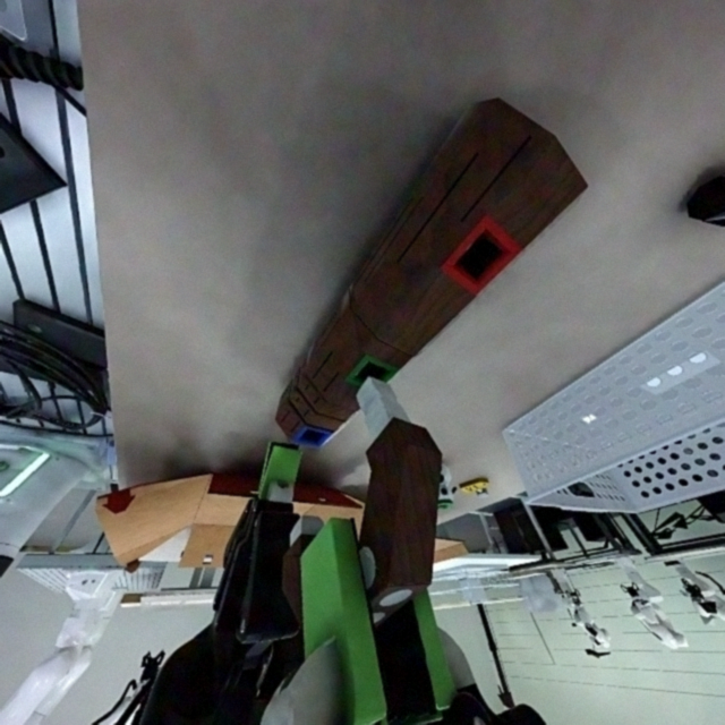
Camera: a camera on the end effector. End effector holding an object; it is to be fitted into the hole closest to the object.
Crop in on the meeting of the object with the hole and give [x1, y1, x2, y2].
[300, 310, 460, 470]
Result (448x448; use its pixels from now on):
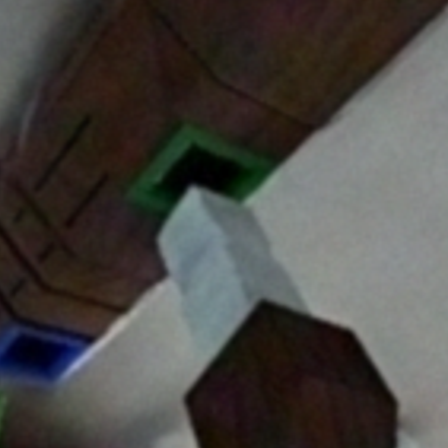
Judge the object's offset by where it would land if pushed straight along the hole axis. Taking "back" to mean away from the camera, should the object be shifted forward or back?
back
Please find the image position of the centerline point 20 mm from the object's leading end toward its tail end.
(234, 290)
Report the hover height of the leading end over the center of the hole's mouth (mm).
10.4
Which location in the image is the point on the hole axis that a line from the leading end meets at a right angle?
(206, 225)
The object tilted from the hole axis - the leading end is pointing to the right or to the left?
left
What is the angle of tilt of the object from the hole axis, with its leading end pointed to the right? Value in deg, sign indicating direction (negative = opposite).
-11
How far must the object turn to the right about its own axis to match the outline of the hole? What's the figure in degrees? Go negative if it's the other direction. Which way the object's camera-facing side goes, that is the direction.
-2
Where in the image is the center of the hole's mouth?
(200, 182)
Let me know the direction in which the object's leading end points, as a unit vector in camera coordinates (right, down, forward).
[-0.24, -0.50, 0.84]
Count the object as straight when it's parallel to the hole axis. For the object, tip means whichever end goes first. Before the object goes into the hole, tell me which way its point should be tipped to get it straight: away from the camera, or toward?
Toward
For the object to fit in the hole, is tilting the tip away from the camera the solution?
No
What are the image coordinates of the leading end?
(198, 212)
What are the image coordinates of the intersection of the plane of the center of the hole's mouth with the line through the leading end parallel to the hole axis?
(192, 168)
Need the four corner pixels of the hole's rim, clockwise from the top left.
(190, 144), (253, 171), (209, 215), (148, 192)
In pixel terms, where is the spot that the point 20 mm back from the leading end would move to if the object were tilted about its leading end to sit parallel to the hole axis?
(211, 313)
